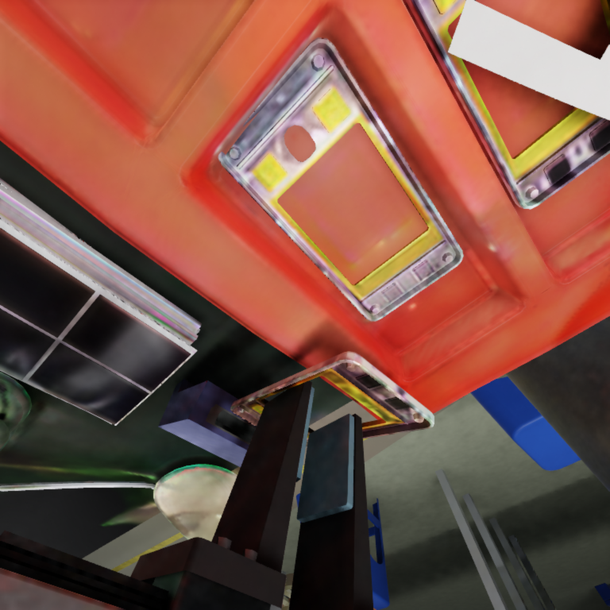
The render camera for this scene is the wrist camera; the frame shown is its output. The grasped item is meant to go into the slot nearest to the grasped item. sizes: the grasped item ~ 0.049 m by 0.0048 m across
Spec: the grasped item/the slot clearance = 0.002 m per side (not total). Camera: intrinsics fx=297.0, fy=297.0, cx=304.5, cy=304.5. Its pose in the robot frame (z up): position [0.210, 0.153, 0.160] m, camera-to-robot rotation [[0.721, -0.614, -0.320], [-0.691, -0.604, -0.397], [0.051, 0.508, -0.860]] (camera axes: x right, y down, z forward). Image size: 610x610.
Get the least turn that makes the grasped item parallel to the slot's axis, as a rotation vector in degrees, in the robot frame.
[2, 0, -6]
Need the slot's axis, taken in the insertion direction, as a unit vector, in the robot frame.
[-0.91, 0.00, -0.41]
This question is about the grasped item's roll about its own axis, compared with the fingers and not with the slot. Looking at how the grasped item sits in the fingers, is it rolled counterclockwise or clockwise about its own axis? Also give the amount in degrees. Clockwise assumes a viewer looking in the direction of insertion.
0°
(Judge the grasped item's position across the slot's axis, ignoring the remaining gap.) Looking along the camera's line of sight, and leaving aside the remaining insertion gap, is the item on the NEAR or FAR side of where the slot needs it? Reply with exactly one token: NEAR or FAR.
NEAR
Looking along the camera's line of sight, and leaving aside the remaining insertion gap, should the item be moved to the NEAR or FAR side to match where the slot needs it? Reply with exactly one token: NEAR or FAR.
FAR
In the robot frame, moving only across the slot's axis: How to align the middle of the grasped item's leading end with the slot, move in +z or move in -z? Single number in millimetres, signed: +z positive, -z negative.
+2.9
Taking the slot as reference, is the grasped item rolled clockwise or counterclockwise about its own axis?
Clockwise
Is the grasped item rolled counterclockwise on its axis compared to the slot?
No
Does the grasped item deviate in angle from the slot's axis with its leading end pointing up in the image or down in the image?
Down
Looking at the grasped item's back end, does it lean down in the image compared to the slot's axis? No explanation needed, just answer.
No
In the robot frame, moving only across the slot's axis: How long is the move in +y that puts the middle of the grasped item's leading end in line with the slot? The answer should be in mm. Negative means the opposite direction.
-3.7
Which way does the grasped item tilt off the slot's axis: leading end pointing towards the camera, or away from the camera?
Away
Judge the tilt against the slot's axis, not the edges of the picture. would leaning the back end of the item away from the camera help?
yes
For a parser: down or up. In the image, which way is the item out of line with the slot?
up
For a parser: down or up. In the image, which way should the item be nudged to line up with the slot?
down
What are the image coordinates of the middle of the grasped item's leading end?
[263, 426]
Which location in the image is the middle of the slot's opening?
[253, 436]
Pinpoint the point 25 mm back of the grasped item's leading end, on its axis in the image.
[287, 419]
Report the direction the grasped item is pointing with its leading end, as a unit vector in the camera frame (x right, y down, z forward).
[-0.60, 0.42, 0.68]
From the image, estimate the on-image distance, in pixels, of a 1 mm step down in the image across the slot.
1.8
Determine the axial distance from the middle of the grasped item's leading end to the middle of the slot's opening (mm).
13.3
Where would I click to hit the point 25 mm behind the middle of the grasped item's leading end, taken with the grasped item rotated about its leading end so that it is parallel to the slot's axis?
[291, 422]
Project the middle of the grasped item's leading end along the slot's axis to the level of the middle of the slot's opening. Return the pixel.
[250, 428]
